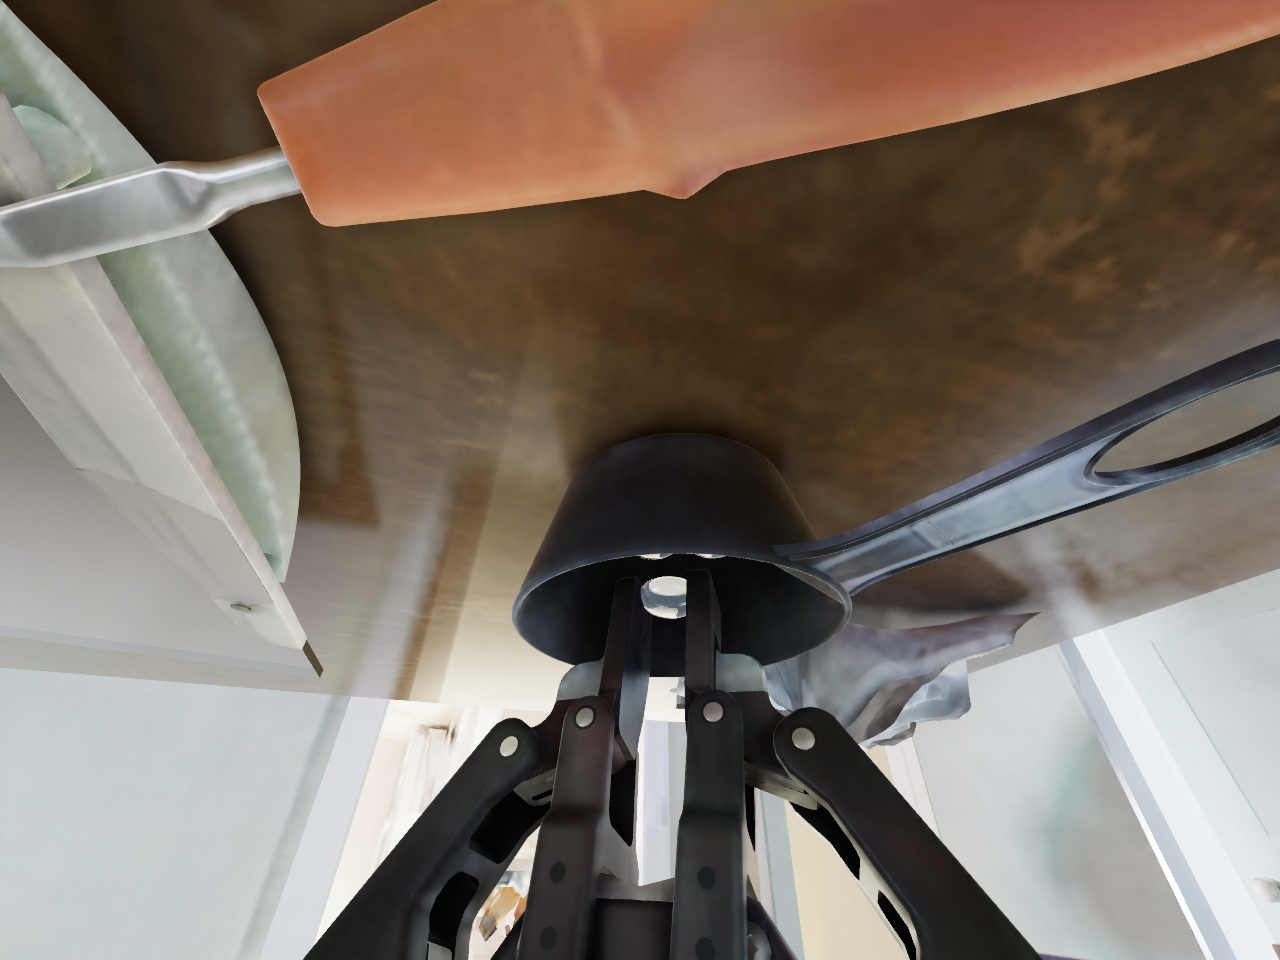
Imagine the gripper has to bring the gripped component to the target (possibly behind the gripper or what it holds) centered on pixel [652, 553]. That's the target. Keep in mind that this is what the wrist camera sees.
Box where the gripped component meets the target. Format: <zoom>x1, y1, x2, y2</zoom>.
<zoom>600, 520, 740, 660</zoom>
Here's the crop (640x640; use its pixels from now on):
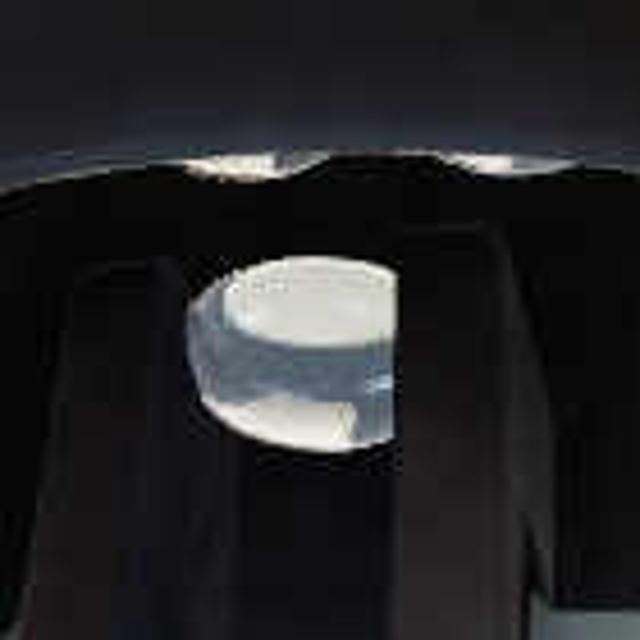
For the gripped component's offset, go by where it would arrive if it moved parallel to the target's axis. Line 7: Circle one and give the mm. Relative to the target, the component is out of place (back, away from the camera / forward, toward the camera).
Forward, toward the camera, 2.3 mm
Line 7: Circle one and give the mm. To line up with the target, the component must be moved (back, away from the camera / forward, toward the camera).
Back, away from the camera, 2.3 mm
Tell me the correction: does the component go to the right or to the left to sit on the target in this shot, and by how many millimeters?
To the left, 5.3 millimeters
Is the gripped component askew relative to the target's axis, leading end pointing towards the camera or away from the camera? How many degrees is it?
Away, 1.2 degrees
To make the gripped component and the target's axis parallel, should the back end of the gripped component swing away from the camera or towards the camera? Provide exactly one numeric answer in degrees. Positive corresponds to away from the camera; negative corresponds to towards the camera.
1.2
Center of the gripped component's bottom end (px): (318, 304)
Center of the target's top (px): (242, 155)
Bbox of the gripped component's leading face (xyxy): [188, 243, 449, 360]
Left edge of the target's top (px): (163, 155)
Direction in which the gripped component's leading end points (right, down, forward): [0.04, -0.79, 0.62]
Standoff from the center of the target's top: 12.8 mm
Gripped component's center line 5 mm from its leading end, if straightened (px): (319, 373)
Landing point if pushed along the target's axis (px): (315, 139)
